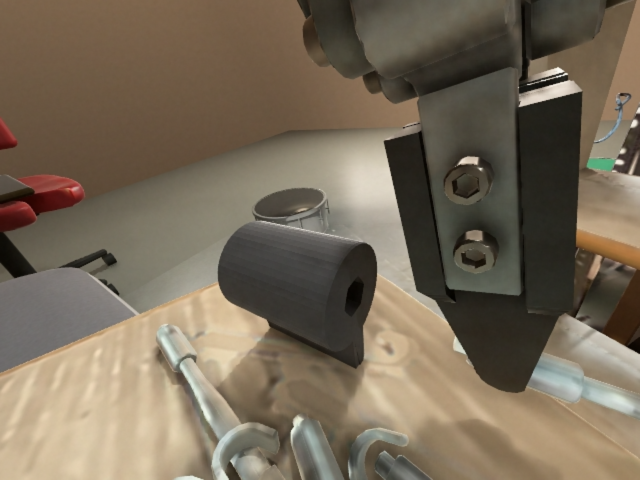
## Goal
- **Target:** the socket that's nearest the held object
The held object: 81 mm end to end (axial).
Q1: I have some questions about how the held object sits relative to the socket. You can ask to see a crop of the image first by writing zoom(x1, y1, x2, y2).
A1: zoom(300, 160, 620, 480)
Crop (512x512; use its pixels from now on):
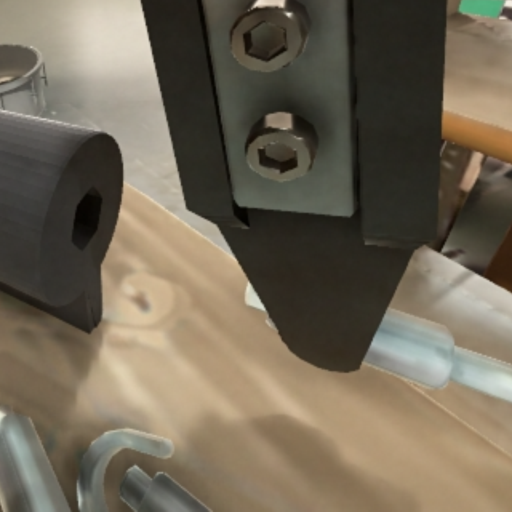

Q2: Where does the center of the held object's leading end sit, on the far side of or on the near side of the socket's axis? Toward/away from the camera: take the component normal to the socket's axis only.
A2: Far side

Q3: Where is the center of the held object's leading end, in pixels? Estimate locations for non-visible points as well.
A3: (246, 290)

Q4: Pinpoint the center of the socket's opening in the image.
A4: (87, 218)

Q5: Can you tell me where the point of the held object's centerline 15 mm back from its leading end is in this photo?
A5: (363, 331)

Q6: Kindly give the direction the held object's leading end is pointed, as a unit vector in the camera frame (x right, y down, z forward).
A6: [-0.81, -0.17, 0.56]

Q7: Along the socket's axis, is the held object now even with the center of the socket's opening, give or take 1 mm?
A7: No

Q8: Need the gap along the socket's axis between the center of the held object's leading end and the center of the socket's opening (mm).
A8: 25 mm

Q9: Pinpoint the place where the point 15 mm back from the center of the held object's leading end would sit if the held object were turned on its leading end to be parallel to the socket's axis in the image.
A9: (363, 331)

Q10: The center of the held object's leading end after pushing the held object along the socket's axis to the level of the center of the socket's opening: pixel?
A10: (100, 238)
